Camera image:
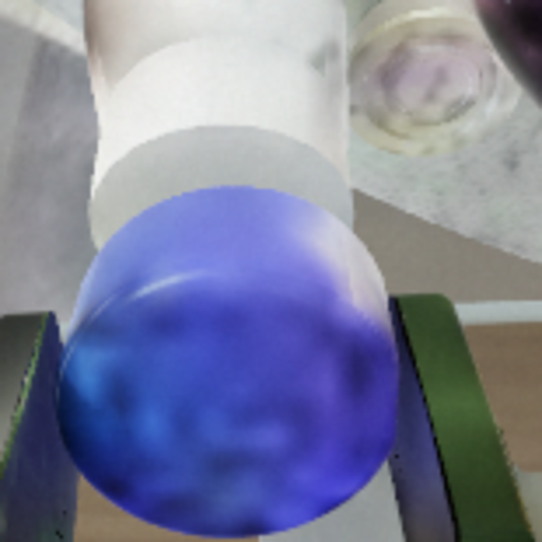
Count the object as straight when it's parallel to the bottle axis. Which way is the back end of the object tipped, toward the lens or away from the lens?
Toward the lens

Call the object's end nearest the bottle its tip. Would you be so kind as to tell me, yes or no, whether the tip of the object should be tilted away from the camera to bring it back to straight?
No

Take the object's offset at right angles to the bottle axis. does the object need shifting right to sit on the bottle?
no

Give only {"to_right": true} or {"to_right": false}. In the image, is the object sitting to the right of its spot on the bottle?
{"to_right": true}

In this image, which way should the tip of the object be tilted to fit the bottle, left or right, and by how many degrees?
Left, 1.8 degrees
